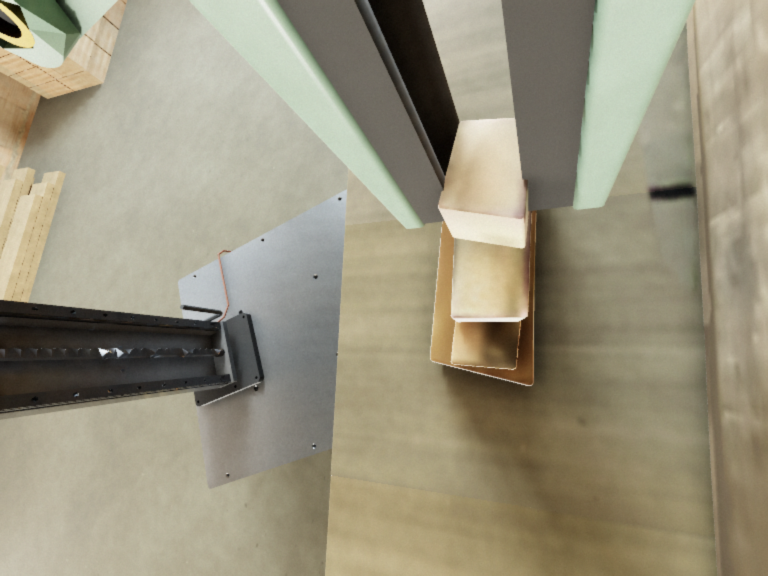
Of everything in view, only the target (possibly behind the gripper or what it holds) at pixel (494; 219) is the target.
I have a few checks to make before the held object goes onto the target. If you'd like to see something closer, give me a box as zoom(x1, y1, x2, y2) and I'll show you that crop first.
zoom(320, 40, 660, 380)
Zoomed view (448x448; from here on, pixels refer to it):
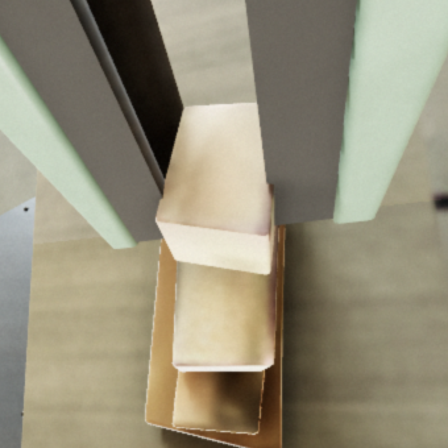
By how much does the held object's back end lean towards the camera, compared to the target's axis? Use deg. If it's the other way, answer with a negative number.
-7
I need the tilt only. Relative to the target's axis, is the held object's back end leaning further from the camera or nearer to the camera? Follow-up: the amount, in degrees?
7° further
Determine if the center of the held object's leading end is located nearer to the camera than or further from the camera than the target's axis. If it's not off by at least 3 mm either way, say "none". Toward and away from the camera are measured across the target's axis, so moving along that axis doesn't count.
none
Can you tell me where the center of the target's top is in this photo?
(230,236)
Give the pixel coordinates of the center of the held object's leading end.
(231,214)
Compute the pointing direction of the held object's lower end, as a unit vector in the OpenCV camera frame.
[0.46, 0.32, 0.83]
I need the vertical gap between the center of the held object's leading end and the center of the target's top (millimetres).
8.7
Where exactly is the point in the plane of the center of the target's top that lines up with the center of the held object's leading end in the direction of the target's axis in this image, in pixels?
(229,236)
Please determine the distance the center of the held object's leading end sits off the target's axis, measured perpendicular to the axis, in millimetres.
0.1
